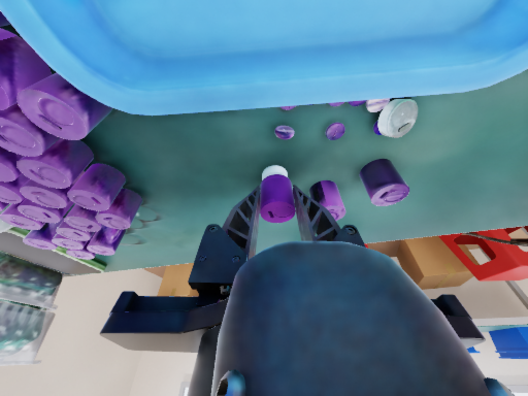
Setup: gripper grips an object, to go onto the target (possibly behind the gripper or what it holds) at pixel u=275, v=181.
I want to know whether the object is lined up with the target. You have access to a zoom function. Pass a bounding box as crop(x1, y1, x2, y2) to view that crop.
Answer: crop(210, 150, 320, 260)
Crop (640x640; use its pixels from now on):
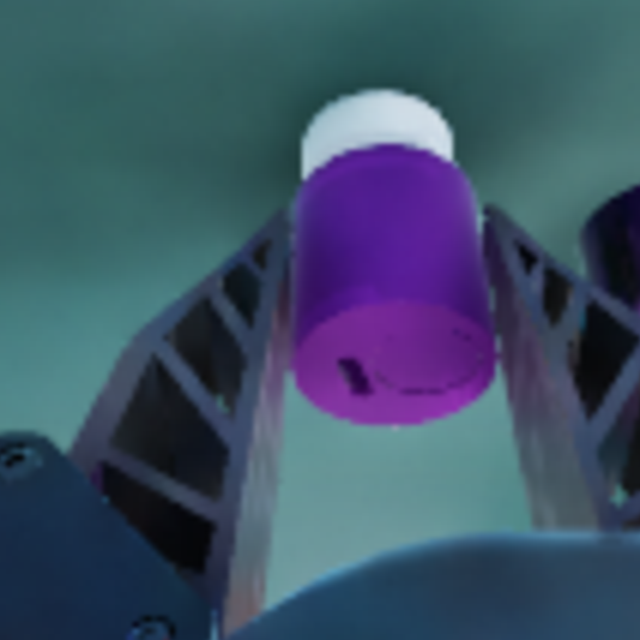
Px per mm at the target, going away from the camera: 4.6
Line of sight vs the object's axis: 44 degrees
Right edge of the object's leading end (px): (475, 204)
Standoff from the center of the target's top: 3.5 mm
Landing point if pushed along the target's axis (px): (382, 194)
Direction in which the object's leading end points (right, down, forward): [-0.01, -0.74, 0.67]
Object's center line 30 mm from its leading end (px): (395, 368)
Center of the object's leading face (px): (384, 211)
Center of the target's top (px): (379, 183)
